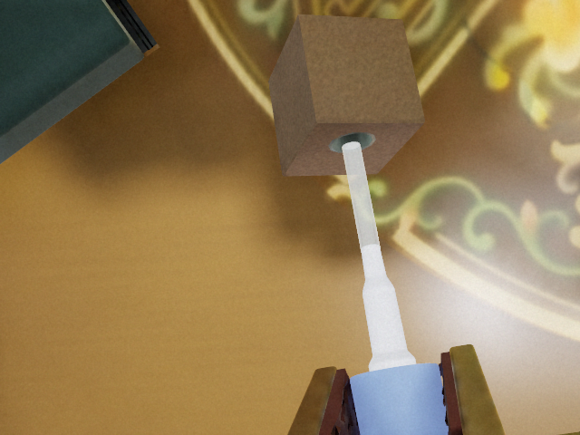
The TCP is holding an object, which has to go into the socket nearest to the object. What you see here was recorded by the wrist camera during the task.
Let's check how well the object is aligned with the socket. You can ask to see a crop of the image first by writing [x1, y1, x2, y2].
[300, 60, 460, 220]
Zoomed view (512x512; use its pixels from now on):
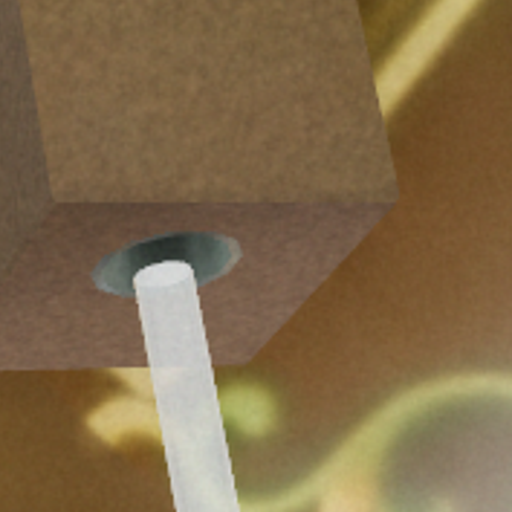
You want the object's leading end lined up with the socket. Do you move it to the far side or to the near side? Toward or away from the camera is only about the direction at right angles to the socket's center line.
Far side
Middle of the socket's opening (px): (166, 264)
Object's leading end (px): (163, 274)
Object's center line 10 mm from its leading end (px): (184, 390)
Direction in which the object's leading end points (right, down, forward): [-0.14, -0.94, 0.31]
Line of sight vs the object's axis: 67 degrees
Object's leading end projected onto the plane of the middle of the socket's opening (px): (157, 242)
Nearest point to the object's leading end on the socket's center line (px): (172, 296)
